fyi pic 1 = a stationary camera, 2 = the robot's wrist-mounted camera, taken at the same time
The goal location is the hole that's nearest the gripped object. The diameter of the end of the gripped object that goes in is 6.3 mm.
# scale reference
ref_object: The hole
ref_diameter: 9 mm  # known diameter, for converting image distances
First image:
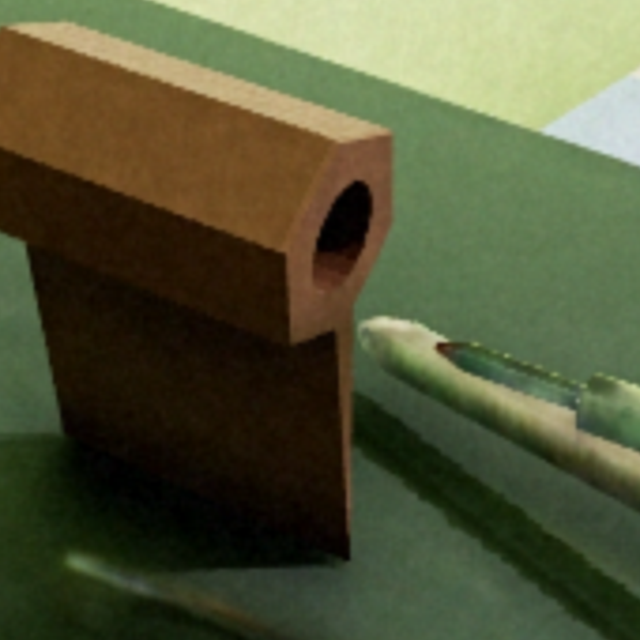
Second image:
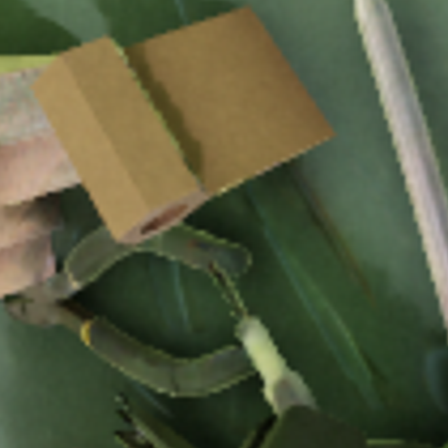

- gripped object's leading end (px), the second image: [211, 261]
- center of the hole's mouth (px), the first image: [342, 237]

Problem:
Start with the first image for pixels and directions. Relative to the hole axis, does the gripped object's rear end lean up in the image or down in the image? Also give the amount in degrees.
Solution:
up, 0.9 degrees

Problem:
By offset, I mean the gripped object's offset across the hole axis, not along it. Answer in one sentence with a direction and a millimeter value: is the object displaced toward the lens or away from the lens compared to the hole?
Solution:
It is displaced 1 mm away from the lens.

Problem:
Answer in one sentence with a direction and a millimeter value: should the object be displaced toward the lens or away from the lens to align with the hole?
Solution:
It should be displaced 1 mm toward the lens.
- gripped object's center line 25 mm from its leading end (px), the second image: [285, 391]
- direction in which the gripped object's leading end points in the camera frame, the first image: [-0.83, -0.29, 0.48]
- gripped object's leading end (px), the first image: [436, 346]
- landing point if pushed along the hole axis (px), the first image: [325, 303]
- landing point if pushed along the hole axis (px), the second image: [182, 214]
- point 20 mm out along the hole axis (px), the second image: [226, 322]

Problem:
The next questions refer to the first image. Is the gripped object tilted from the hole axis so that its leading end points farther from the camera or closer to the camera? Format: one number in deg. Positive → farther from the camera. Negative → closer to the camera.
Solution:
+1.5

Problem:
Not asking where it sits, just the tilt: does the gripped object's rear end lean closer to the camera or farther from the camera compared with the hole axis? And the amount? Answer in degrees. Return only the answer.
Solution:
closer, 1.5 degrees
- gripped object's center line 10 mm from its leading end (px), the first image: [561, 391]
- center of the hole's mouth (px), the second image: [164, 218]
